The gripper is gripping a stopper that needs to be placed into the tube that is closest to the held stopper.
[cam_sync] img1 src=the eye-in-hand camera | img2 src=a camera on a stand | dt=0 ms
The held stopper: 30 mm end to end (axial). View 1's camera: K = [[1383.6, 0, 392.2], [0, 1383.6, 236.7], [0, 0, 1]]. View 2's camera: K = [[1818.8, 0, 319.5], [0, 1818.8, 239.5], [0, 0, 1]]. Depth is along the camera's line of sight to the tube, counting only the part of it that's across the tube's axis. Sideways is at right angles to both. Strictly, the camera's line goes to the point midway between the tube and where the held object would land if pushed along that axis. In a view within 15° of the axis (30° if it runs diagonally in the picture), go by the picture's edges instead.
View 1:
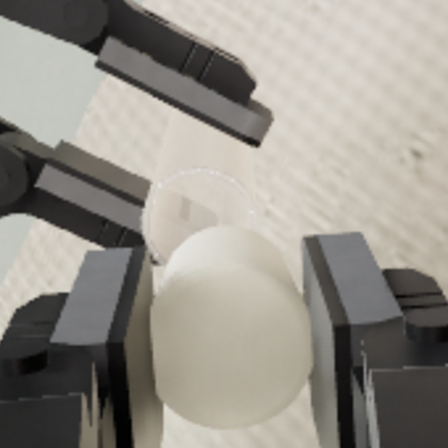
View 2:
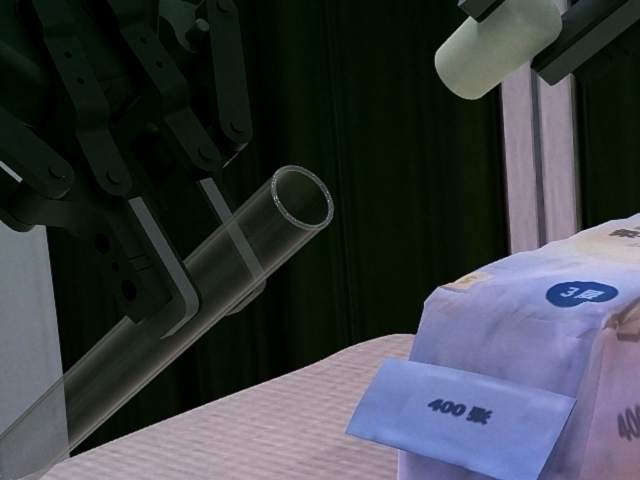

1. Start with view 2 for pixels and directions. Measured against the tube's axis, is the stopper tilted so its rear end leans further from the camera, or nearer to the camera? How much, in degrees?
Further, 1°
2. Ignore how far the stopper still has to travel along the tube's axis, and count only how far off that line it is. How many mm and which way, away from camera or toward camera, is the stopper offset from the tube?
6.4 mm away from the camera.
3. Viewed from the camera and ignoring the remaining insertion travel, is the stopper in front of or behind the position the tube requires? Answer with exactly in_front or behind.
behind
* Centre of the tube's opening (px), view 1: [200, 224]
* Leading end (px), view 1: [227, 284]
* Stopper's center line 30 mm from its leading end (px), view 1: [229, 350]
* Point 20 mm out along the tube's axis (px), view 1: [197, 252]
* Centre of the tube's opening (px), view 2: [303, 196]
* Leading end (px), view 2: [458, 74]
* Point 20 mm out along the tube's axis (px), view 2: [344, 158]
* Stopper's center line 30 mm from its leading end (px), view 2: [534, 6]
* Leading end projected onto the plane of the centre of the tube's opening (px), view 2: [324, 196]
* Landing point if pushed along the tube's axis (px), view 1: [228, 192]
